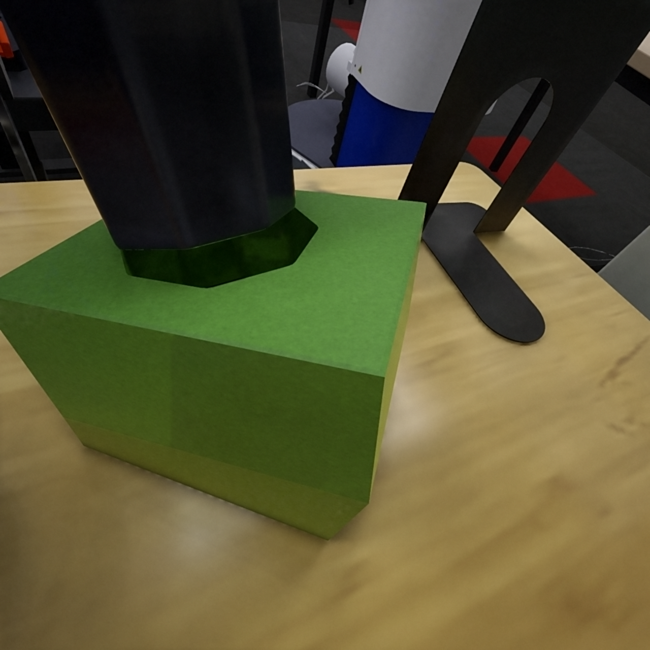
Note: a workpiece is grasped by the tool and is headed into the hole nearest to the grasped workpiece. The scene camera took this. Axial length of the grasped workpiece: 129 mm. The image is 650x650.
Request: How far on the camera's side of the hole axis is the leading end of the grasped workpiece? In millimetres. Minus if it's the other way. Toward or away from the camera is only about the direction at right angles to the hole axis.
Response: 1.5

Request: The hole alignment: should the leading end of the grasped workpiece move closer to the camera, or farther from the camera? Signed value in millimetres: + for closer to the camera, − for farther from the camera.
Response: -1.5

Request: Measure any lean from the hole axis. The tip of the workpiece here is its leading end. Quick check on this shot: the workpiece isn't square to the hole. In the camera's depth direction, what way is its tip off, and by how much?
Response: Toward the camera, 10°

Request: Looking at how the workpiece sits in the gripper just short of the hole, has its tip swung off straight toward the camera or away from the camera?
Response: Its tip has swung 10° toward the camera.

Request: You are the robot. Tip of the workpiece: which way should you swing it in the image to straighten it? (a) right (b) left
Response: b

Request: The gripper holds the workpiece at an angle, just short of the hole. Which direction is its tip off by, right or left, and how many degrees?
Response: Right, 3 degrees

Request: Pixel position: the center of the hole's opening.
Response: [220, 233]

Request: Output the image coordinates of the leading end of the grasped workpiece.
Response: [207, 221]

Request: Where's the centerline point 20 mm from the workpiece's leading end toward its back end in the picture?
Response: [187, 151]

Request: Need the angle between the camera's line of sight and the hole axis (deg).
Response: 65

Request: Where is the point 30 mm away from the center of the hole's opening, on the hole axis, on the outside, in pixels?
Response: [199, 131]

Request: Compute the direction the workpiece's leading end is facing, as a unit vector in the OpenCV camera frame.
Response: [0.12, 0.85, 0.51]

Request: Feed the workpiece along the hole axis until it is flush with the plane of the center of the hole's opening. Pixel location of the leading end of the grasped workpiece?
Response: [210, 236]

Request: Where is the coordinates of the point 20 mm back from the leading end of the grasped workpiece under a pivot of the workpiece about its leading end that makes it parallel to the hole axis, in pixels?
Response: [191, 152]
